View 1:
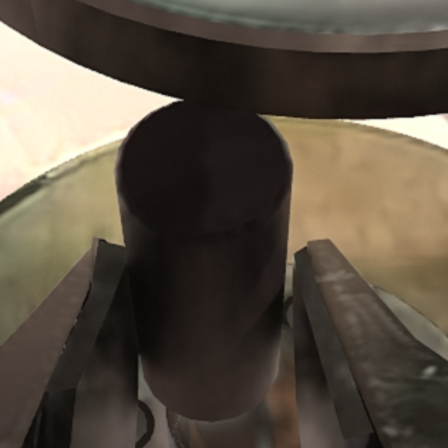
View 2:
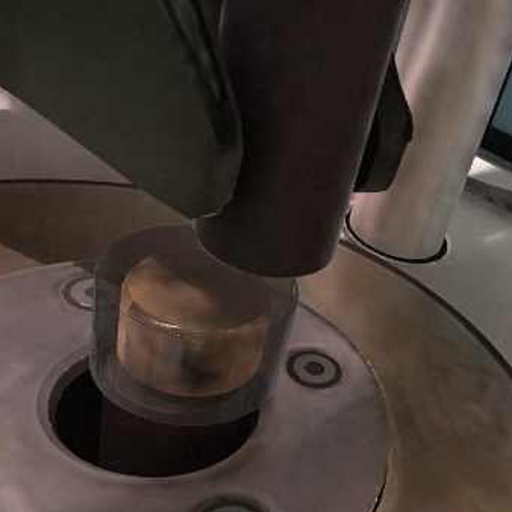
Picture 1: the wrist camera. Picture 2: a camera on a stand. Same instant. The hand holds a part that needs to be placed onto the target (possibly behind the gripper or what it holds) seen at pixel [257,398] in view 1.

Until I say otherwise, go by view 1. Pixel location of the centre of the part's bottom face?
[210, 359]
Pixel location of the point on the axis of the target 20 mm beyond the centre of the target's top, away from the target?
[260, 330]
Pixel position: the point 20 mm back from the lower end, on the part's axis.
[207, 284]
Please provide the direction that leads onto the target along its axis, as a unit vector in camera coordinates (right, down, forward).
[0.04, 0.58, 0.82]
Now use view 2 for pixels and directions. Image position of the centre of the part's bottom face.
[265, 239]
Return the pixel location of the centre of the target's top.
[204, 272]
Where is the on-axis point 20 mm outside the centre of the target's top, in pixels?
[225, 136]
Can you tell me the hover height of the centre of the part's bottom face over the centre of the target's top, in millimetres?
5.8
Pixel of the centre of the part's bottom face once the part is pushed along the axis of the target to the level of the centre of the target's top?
[258, 274]
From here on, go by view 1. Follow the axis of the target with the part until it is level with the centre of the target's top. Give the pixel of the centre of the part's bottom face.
[210, 377]
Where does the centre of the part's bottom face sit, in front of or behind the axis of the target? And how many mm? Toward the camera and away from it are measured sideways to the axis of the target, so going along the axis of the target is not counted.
2.9 mm behind
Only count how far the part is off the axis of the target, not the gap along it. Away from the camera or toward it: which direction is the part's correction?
Toward the camera.
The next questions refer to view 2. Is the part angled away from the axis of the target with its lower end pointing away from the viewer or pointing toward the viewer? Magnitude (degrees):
0°
